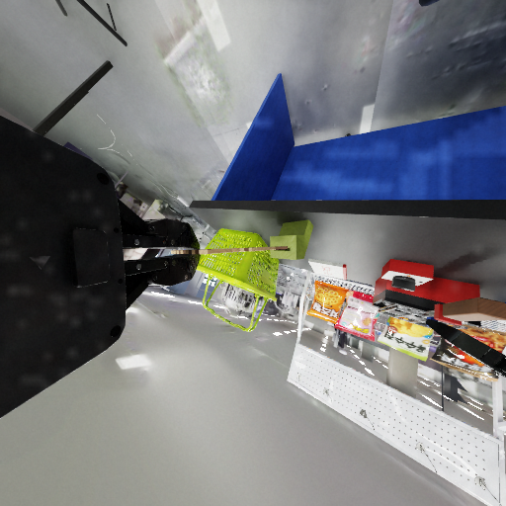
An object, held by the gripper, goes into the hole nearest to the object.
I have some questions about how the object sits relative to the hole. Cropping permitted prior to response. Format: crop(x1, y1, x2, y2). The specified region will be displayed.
crop(170, 180, 290, 300)
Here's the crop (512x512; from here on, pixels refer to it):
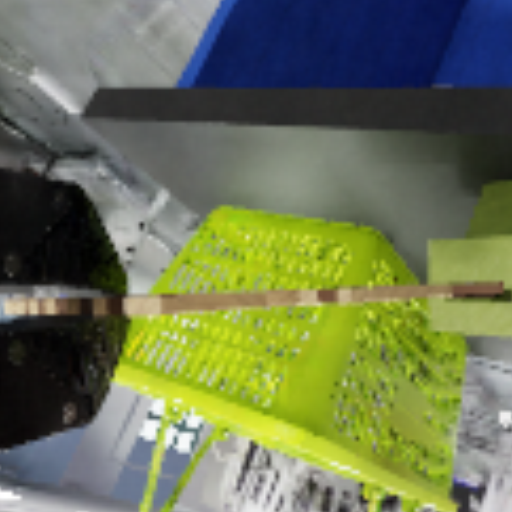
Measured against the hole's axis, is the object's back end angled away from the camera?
no
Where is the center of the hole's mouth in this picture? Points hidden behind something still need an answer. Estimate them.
(477, 294)
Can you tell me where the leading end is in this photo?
(448, 288)
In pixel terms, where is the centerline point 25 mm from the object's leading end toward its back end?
(415, 289)
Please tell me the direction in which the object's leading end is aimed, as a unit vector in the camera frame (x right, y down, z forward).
[0.73, -0.05, 0.68]
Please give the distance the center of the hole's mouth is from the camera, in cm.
33.9 cm
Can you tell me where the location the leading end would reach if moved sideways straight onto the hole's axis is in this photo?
(462, 295)
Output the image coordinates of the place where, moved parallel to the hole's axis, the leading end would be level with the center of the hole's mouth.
(462, 287)
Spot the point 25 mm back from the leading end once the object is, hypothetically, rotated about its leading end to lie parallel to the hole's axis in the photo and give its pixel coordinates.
(414, 289)
